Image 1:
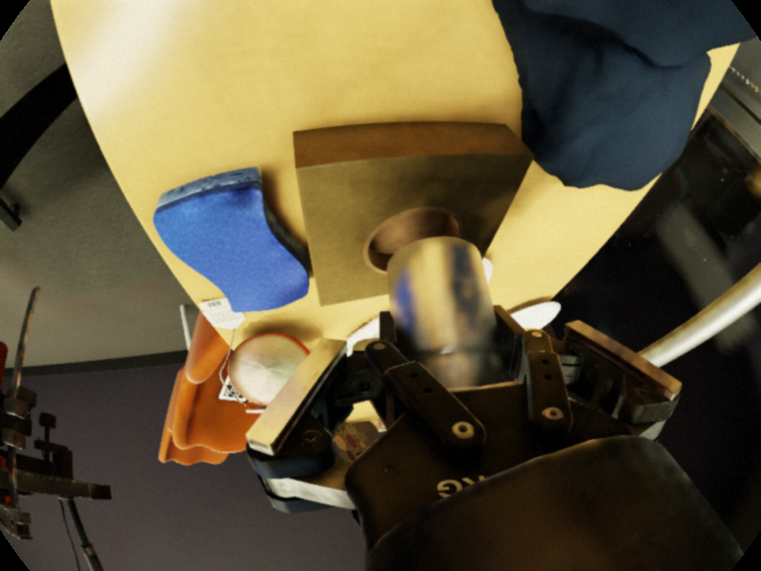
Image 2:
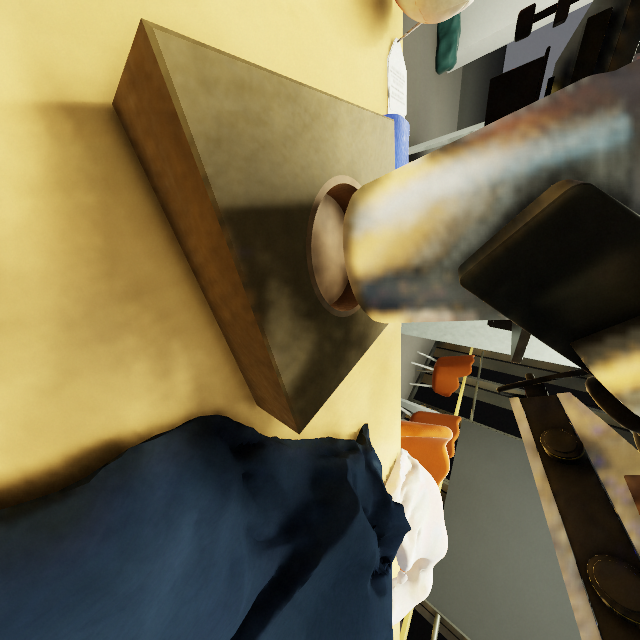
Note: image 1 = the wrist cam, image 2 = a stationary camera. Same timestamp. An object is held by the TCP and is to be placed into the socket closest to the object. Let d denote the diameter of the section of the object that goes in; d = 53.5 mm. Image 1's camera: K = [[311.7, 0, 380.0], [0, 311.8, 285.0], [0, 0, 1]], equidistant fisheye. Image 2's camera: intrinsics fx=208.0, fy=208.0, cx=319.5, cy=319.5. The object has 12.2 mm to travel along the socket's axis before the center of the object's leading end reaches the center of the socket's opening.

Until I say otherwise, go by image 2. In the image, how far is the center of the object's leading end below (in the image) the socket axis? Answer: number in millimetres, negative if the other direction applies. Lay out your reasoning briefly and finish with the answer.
Leading end at (368, 261), socket at (350, 252)
Gap along the axis ≈ 12.2 mm
Pushed straight in, it lands at (343, 261)
Its miss has a component of 8.8 px down in the image
Scale that way ≈ 2.25 px/mm
Offset = 8.8 / 2.25 = 3.9 mm
So: 3.9
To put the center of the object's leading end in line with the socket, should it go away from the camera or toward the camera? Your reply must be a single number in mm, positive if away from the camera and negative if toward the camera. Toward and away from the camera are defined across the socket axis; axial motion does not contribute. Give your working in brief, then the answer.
Image 2: leading end at (368, 261), socket at (350, 252)
Image 1: leading end at (432, 257), socket at (414, 244)
Let g be the gap along the axis, d the offset away from image 2's camera, and s the offset downward in image 2
s ≈ 3.9 mm
In image 2 it looks 7.4 mm out along the axis: 0.86 g + 0.52 d - 0.01 s = 7.4
In image 1 it looks 10.2 mm out along the axis: 0.82 g - 0.34 d - 0.46 s = 10.2
Solving: g = 12.2 mm, d = -5.9 mm
So: 5.9
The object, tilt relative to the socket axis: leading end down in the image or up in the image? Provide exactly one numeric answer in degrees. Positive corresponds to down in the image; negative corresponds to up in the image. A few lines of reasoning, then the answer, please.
Leading end at (368, 261)
50 mm back along its center line: (536, 221)
If it were straight, that would be at (535, 257)
The difference has a component of 37.9 px up in the image
At about 3.95 px/mm, that's 37.9 / 3.95 = 9.6 mm
Its tail end leans asin(9.6 / 50) = 11° that way, so its leading end points down in the image
So: 11
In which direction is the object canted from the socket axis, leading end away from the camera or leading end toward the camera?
toward
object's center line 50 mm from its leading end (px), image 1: (446, 344)
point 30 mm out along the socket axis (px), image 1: (431, 287)
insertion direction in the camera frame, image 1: [-0.24, -0.83, 0.50]
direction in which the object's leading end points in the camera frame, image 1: [-0.08, -0.92, 0.38]
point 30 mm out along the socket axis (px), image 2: (418, 249)
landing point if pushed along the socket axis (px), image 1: (425, 240)
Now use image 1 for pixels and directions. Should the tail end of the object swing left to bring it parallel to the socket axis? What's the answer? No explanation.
no
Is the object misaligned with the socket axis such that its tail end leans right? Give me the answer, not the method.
no
